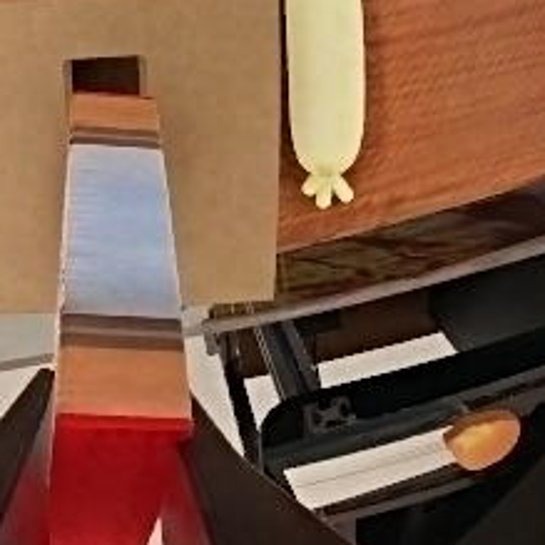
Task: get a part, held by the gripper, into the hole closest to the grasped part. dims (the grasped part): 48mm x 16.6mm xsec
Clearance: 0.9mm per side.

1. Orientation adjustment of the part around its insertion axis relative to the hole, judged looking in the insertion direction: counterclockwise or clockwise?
counterclockwise
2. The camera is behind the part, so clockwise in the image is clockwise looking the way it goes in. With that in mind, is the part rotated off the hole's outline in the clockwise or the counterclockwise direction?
It's rotated off in the clockwise direction.
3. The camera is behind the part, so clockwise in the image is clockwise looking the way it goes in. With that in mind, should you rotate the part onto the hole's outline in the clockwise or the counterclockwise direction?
Rotate it in the counterclockwise direction.
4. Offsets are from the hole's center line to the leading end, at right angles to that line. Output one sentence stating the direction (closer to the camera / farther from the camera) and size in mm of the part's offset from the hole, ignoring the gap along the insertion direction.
The part is 1.6 mm farther from the camera.
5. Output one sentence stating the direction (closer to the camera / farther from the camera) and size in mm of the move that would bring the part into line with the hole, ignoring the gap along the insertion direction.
Move it 1.6 mm closer to the camera.
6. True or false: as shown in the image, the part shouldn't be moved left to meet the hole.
True
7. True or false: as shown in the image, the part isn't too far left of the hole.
False
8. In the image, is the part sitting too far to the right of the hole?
No
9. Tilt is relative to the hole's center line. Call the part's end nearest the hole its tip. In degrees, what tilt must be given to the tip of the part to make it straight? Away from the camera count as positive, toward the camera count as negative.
+19°
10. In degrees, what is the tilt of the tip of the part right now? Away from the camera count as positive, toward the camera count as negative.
-19°
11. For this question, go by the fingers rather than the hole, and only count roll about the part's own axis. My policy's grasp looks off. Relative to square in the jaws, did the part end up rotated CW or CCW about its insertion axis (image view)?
CW
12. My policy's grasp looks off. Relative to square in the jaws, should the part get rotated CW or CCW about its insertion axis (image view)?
CCW
